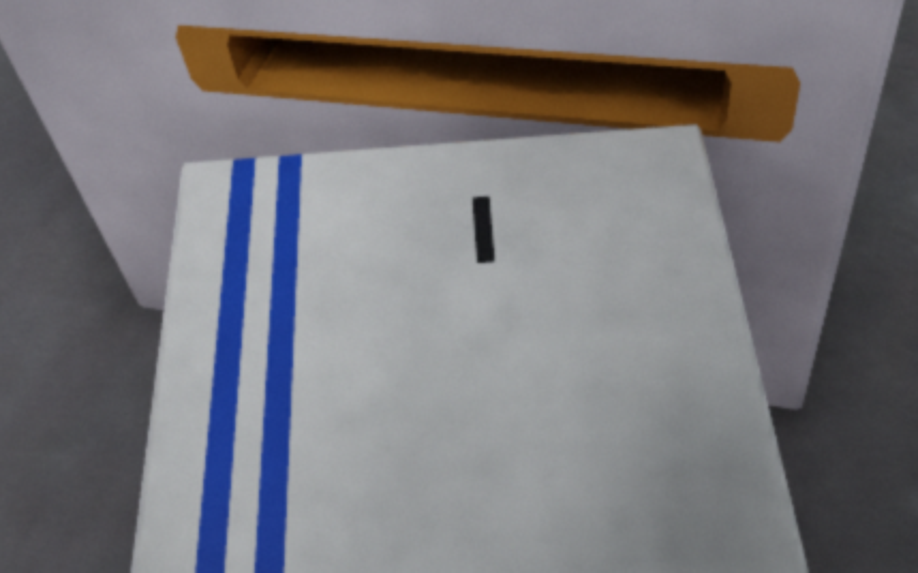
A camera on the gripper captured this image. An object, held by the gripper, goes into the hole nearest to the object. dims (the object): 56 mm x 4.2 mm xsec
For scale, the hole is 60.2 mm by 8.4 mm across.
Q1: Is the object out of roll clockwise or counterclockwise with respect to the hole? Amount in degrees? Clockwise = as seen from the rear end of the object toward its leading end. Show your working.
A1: Across its leading end, its midline runs from (193, 169) to (690, 132)
Matched to the hole, that would run from (198, 180) to (692, 120)
So it's rolled about 4° clockwise
Answer: 4° clockwise
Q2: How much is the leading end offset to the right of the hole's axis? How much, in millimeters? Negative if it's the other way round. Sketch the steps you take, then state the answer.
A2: Leading end at (439, 151), hole at (463, 80)
Gap along the axis ≈ 12.3 mm
Pushed straight in, it lands at (468, 81)
Its miss has a component of 4.7 px right
Scale that way ≈ 8.54 px/mm
Offset = 4.7 / 8.54 = 0.6 mm
Answer: +0.6
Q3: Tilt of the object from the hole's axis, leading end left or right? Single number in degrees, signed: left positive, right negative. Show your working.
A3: Leading end at (439, 151)
30 mm back along its center line: (453, 406)
If it were straight, that would be at (349, 372)
The difference has a component of 110.9 px right
At about 10.97 px/mm, that's 110.9 / 10.97 = 10.1 mm
Its rear end leans asin(10.1 / 30) = 20° that way, so its leading end points left
Answer: +20
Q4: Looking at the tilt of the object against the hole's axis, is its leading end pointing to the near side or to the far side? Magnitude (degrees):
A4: 3° to the near side
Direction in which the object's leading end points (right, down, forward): [-0.04, -0.83, 0.55]
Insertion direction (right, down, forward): [0.27, -0.71, 0.65]
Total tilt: 20°
